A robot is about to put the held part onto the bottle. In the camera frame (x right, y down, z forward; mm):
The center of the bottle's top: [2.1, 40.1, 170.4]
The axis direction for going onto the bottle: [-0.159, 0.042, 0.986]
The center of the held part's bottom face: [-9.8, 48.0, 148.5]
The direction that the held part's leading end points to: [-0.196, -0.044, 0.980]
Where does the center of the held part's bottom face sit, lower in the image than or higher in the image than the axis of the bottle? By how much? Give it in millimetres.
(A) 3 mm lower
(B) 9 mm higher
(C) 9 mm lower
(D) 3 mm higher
C

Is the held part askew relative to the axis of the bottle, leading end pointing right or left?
Left

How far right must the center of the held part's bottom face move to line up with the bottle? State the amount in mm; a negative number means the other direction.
+15

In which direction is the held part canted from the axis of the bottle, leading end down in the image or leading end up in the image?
Up
